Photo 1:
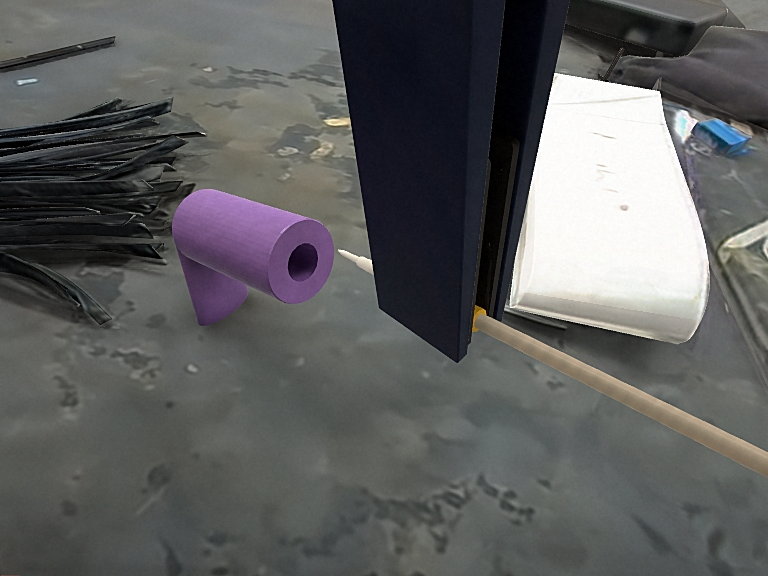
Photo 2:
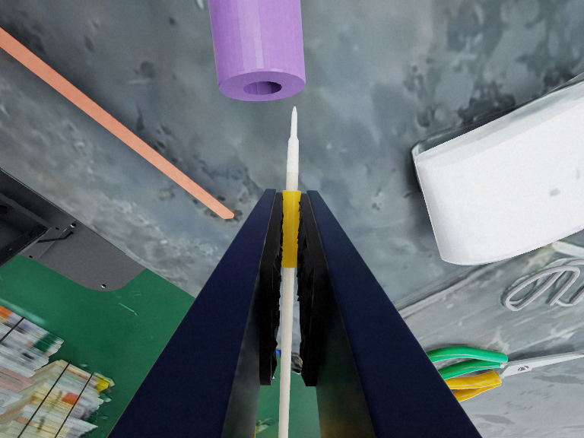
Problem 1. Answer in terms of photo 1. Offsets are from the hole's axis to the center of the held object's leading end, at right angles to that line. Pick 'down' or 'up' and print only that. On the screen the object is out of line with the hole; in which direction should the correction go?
down
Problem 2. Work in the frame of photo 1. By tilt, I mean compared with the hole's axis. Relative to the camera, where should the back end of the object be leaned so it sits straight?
Away from the camera
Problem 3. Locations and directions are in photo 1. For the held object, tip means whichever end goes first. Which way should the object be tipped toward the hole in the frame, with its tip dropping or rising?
dropping
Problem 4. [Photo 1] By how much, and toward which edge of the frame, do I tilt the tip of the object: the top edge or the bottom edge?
6° toward the bottom edge
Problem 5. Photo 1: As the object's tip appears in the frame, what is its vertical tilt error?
Tip tilted up
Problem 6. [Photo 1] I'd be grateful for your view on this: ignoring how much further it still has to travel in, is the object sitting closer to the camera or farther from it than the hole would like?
farther
